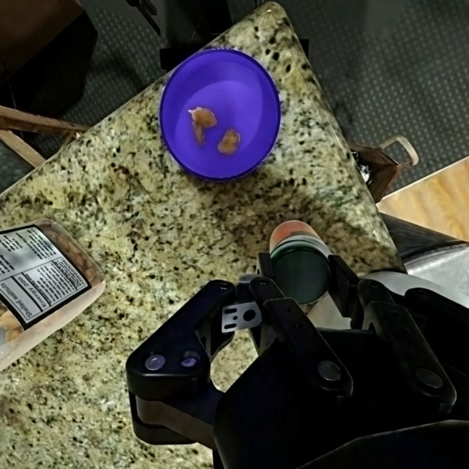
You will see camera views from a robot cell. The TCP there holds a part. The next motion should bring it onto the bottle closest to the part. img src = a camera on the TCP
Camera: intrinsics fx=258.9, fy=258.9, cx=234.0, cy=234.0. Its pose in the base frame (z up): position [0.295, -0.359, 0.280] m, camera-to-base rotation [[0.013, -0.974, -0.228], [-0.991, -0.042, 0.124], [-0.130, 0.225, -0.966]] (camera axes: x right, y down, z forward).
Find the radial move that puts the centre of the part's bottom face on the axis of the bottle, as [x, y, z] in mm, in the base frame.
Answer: [-13.2, -9.2, 0.0]
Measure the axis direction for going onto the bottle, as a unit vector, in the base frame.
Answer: [0.00, 0.00, -1.00]
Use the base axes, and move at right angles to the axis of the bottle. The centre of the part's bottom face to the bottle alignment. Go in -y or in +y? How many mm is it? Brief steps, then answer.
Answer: Move right ≈ 4.1 mm, along [0.35, -0.94, 0.00]
Move away from the camera ≈ 15.6 mm, along [-0.94, -0.35, 0.00]
y: 4.1 × -0.94 + 15.6 × -0.35 = -9.3 mm
So: -y, 9.3 mm
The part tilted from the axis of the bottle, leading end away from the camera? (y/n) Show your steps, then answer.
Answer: Leading end at (295, 267)
10 mm back along its center line: (298, 275)
If it were straight, that would be at (297, 273)
The difference has a component of 2.0 px away from the camera
At about 1.54 px/mm, that's 2.0 / 1.54 = 1.3 mm
Its tail end leans asin(1.3 / 10) = 7° that way, so its leading end points towards the camera
So: no
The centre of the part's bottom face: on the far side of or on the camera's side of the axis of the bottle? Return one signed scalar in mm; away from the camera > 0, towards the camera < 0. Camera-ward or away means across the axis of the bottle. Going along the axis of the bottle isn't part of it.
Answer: -15.6
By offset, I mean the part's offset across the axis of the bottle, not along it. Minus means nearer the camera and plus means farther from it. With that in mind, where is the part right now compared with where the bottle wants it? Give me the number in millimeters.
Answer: -15.6 mm
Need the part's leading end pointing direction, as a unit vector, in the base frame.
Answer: [0.10, 0.09, -0.99]
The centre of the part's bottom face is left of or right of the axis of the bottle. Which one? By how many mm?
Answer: left, 4.1 mm
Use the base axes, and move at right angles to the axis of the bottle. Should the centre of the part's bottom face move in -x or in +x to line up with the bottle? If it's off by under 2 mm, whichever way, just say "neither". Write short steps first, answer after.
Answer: Move right ≈ 4.1 mm, along [0.35, -0.94, 0.00]
Move away from the camera ≈ 15.6 mm, along [-0.94, -0.35, 0.00]
x: 4.1 × 0.35 + 15.6 × -0.94 = -13.2 mm
So: -x
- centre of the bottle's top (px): (306, 279)
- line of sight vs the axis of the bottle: 24 degrees
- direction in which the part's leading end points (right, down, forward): [0.04, -0.33, 0.94]
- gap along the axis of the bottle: 13.5 mm
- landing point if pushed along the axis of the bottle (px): (294, 261)
